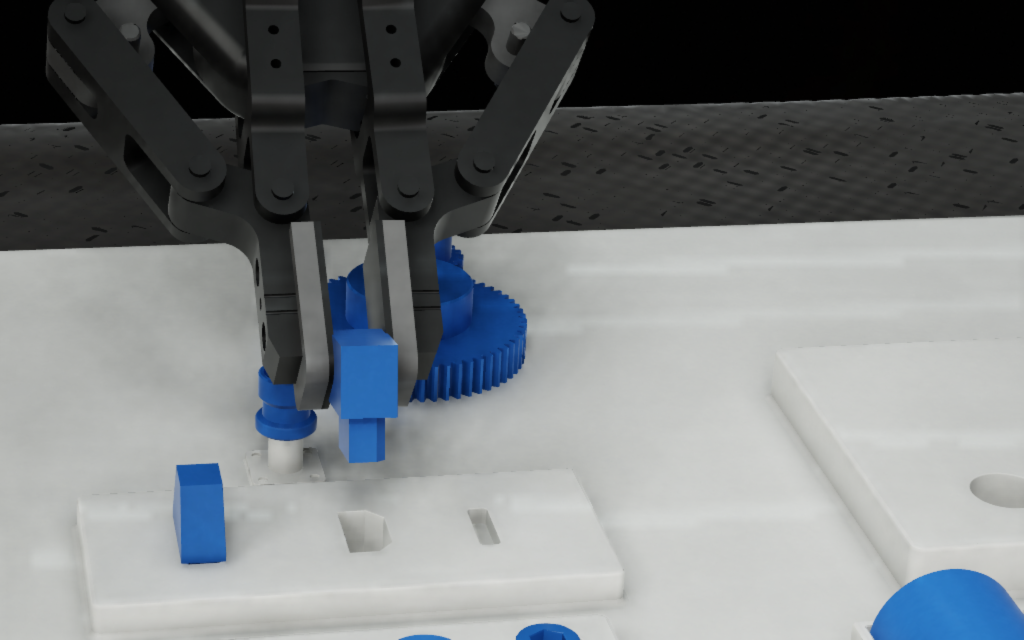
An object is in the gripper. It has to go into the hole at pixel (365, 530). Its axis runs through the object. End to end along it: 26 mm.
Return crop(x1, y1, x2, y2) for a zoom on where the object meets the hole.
crop(130, 230, 540, 640)
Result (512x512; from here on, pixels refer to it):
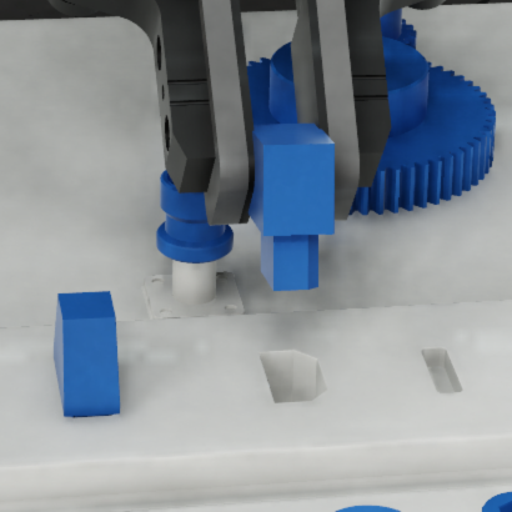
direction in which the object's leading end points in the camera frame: [-0.01, 0.99, 0.16]
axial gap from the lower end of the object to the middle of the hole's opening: 24.7 mm
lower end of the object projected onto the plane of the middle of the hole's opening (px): (285, 403)

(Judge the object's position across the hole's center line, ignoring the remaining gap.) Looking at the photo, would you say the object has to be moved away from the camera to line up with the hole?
Yes
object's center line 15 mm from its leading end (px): (290, 195)

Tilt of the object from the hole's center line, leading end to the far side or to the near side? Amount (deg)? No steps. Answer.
15 degrees to the near side
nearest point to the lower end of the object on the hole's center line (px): (297, 253)

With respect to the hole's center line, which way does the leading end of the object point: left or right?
right

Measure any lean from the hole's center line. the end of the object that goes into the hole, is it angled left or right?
right
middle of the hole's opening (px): (293, 375)
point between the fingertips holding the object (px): (279, 165)
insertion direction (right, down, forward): [-0.05, 0.91, 0.42]
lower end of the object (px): (289, 280)
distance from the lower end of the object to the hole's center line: 10.1 mm
